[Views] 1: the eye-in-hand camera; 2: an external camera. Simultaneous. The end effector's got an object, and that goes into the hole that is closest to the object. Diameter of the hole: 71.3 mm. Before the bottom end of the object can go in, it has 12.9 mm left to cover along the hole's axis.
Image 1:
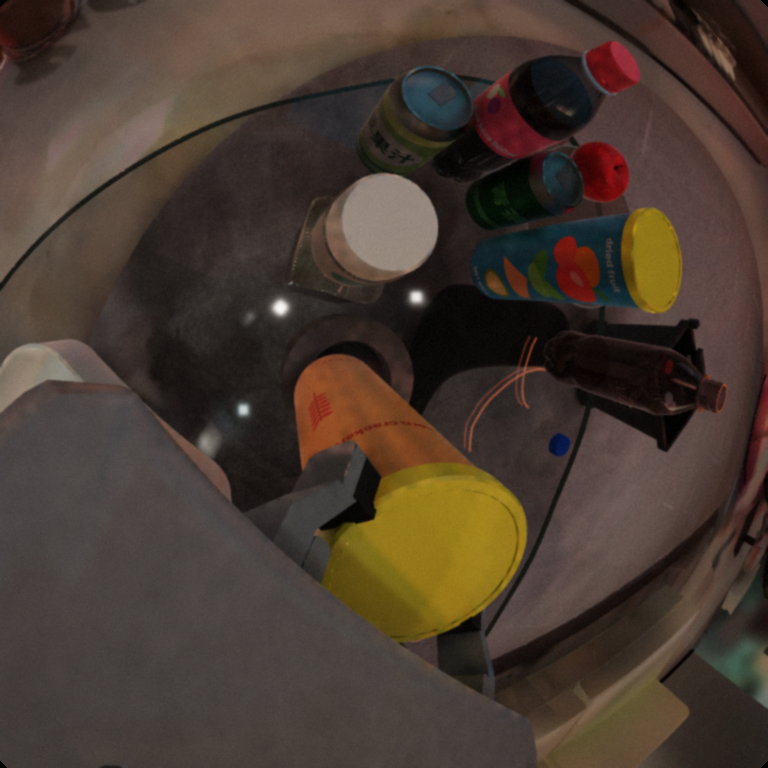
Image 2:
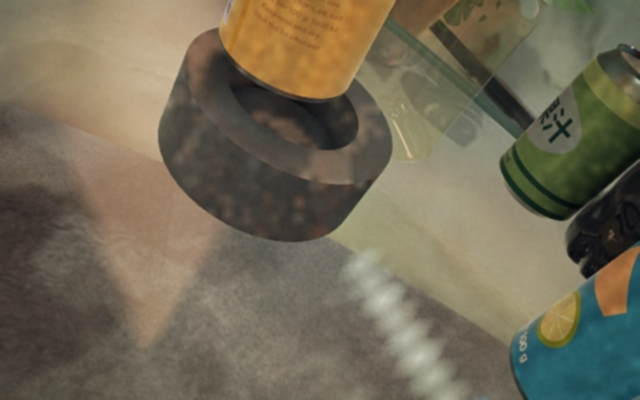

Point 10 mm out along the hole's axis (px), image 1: (353, 386)
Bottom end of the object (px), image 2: (285, 57)
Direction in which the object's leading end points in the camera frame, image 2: [-0.40, 0.67, 0.62]
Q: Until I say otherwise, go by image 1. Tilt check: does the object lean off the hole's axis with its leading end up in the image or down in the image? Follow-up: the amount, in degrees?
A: 1.7° up
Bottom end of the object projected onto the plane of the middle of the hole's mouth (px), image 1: (334, 392)
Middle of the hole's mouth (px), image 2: (295, 97)
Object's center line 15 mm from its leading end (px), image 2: (296, 31)
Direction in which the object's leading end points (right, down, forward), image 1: [-0.26, -0.25, 0.93]
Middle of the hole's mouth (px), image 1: (350, 384)
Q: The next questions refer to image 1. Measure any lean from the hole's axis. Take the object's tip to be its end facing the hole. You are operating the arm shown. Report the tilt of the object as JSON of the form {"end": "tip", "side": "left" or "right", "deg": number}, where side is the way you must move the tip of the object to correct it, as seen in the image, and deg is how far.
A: {"end": "tip", "side": "left", "deg": 2.9}
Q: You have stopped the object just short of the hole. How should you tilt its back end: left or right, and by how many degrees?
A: Right, 2.9°
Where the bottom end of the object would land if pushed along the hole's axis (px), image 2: (274, 78)
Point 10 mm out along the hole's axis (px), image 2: (304, 82)
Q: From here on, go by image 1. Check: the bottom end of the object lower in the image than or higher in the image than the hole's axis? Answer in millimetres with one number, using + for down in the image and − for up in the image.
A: 6
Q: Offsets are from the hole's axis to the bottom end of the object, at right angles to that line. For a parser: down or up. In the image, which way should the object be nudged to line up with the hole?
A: up
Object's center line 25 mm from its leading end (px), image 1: (341, 405)
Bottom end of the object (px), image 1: (337, 395)
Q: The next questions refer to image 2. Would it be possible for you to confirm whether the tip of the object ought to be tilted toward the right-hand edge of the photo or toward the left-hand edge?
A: It ought to be tilted toward the left-hand edge.
